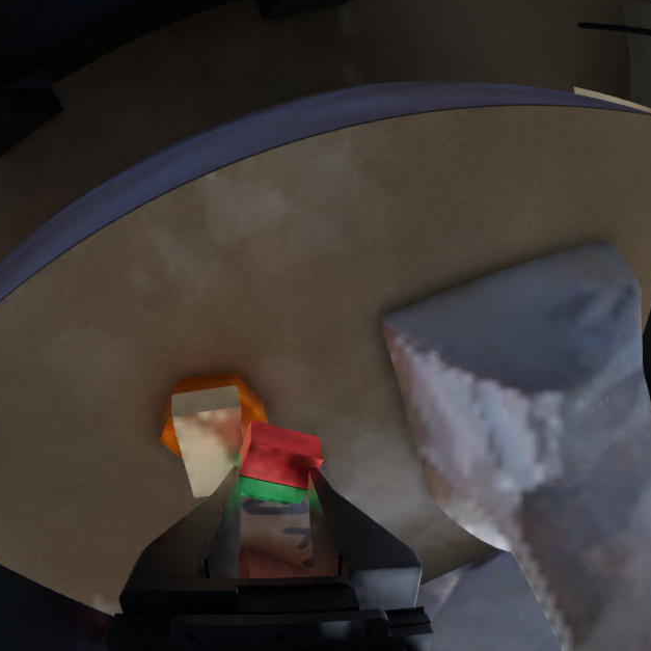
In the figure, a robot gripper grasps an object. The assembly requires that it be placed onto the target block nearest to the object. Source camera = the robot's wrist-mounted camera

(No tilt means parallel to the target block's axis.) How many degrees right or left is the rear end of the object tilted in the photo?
8° left.
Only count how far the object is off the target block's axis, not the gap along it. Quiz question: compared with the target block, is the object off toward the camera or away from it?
Toward it
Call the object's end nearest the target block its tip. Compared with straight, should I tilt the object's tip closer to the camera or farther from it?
Closer to the camera.
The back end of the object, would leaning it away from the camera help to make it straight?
Yes
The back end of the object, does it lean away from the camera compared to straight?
No
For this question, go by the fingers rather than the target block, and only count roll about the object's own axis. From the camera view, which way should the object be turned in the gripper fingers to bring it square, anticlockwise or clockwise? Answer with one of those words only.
anticlockwise
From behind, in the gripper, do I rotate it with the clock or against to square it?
against
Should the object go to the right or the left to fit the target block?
It should go to the left.
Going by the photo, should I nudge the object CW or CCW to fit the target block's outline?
Nudge it 20° CCW.
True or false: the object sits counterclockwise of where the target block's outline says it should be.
False.
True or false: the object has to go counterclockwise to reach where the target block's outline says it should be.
True.
